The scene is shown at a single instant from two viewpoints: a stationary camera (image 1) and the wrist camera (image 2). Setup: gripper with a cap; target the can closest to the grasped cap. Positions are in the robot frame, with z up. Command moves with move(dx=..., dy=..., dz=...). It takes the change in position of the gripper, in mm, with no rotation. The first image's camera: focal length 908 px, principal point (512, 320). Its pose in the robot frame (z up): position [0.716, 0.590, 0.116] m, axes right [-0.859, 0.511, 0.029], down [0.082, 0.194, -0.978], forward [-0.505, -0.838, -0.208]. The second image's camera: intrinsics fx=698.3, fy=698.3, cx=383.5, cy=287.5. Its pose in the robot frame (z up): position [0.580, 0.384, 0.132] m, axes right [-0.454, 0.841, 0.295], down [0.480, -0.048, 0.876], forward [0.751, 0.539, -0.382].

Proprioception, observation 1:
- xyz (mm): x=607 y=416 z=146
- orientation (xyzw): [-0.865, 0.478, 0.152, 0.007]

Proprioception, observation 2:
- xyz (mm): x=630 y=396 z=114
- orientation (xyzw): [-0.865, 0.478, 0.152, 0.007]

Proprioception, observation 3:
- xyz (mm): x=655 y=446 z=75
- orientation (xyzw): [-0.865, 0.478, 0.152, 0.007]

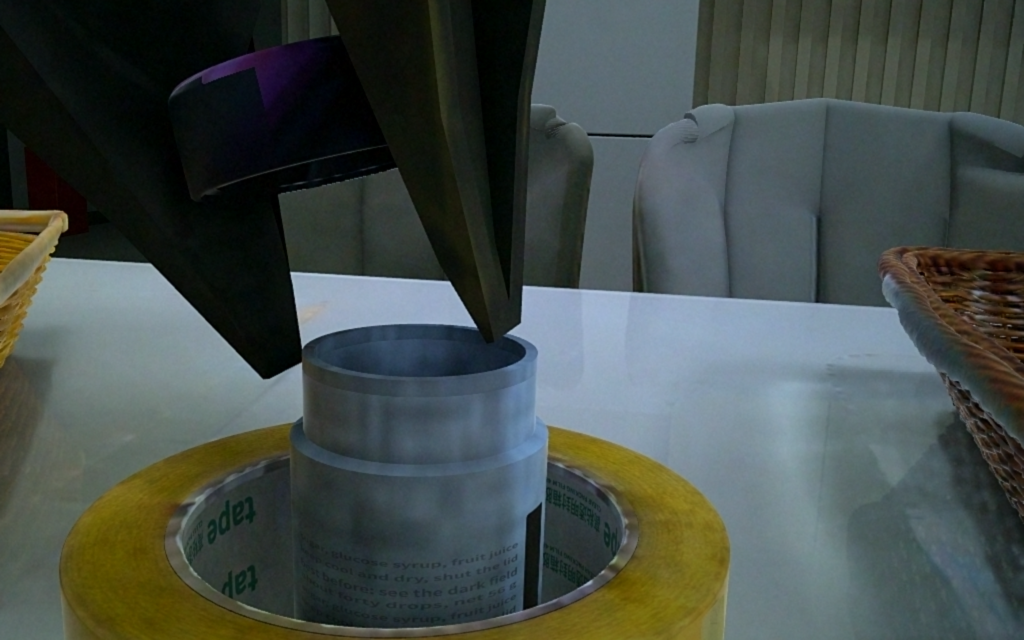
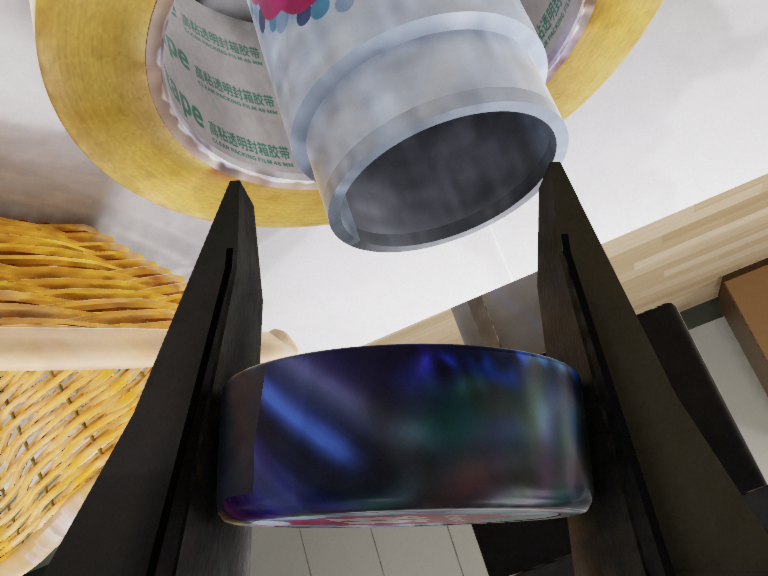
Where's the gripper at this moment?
x=655 y=446 z=75

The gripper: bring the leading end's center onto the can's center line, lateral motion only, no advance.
move(dx=-9, dy=15, dz=0)

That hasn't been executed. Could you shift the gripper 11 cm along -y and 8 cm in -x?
move(dx=-80, dy=-110, dz=0)
